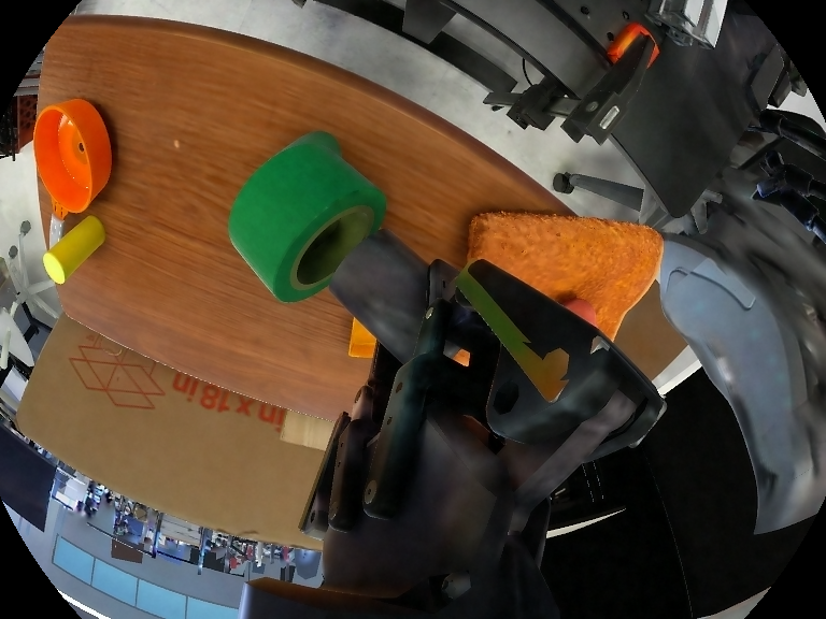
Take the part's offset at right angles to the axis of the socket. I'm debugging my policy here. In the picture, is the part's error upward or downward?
Upward
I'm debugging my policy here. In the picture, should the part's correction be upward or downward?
Downward
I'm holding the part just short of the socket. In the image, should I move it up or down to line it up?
down
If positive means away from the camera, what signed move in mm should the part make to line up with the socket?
-2.6 mm
